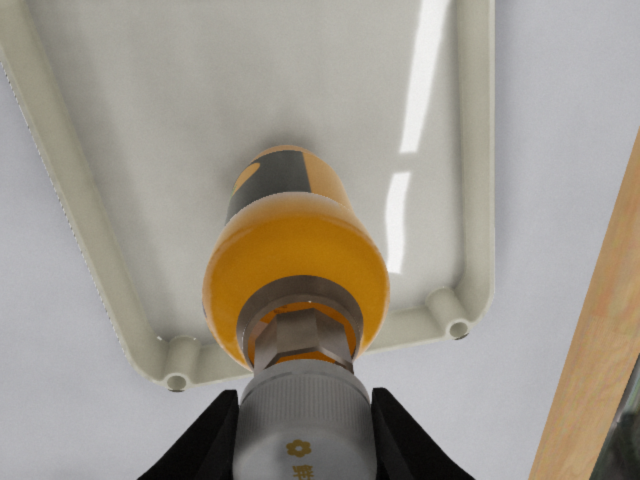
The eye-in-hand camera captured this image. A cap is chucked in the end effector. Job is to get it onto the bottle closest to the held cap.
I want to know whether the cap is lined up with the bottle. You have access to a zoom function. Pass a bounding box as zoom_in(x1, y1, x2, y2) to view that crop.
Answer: zoom_in(210, 280, 410, 480)
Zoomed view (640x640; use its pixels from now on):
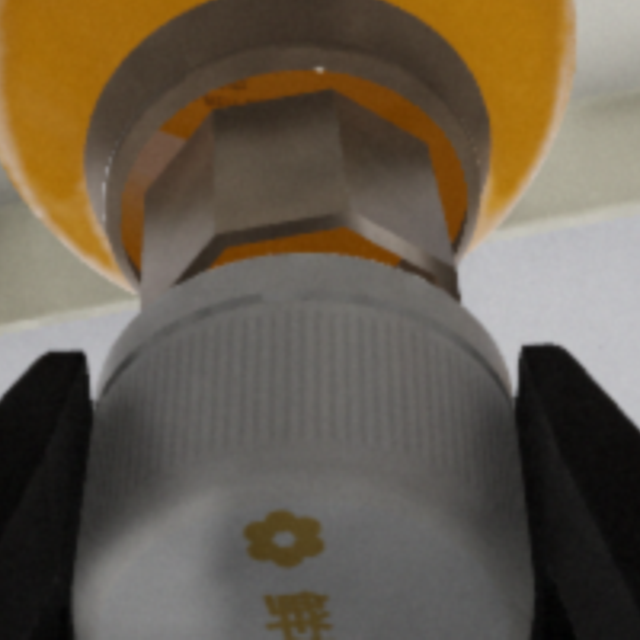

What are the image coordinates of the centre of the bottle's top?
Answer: (308, 346)

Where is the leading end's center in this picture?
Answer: (304, 409)

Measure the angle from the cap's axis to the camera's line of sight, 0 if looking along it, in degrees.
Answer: 46.9°

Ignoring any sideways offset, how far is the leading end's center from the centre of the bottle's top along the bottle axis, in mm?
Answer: 3.5 mm

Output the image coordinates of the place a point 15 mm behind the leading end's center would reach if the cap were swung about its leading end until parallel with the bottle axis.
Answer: (319, 577)

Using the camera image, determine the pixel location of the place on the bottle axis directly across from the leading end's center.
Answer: (311, 380)

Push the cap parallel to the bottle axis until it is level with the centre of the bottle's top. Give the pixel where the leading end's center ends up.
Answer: (301, 376)

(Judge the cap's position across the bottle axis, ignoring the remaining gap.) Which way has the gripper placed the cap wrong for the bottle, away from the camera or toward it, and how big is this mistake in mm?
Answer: Away from the camera, 2.8 mm.

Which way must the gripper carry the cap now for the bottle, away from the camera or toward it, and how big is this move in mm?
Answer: Toward the camera, 2.8 mm.

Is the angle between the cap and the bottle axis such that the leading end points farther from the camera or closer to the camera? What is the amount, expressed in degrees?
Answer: closer, 2.1°

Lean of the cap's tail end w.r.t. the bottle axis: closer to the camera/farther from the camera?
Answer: farther

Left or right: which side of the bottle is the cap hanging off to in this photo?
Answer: left
